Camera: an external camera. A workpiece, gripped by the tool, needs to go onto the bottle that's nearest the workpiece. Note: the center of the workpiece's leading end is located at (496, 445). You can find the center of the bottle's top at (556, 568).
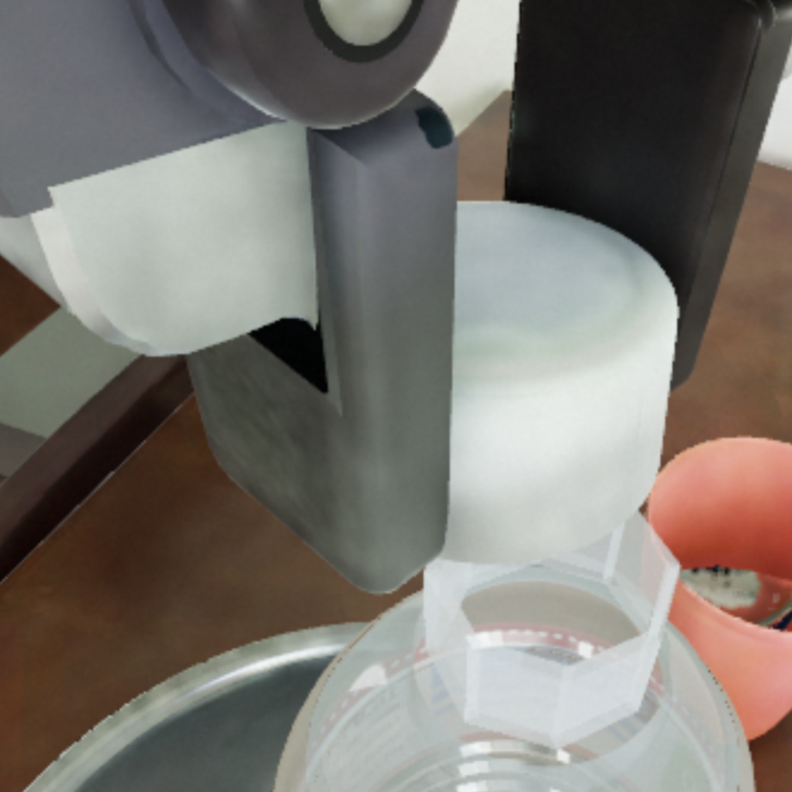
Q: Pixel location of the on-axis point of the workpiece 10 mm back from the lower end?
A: (494, 352)
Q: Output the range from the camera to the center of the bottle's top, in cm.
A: 8.4 cm
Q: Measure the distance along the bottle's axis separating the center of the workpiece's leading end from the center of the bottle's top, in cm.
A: 0.96
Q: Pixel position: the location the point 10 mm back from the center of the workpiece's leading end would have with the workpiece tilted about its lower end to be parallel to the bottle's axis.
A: (501, 357)
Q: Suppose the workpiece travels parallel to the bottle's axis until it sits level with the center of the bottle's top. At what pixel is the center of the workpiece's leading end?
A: (492, 515)
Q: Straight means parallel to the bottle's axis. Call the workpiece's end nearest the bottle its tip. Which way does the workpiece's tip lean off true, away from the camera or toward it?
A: Toward
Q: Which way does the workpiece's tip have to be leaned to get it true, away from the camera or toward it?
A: Away
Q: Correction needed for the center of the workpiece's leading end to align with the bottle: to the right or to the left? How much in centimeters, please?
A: 0.67 cm right
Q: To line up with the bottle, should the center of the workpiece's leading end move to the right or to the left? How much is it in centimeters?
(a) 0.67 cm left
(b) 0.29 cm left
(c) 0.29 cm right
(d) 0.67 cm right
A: d
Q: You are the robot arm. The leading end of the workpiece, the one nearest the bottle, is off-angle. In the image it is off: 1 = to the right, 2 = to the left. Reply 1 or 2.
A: 1
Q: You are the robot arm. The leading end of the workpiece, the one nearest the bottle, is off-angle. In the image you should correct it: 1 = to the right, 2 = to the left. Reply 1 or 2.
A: 2
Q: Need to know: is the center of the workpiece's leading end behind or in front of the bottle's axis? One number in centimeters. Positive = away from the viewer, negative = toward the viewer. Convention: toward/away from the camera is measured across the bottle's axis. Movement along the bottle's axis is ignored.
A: 0.60
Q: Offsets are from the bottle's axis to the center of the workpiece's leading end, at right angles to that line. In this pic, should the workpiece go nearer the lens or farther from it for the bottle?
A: Nearer
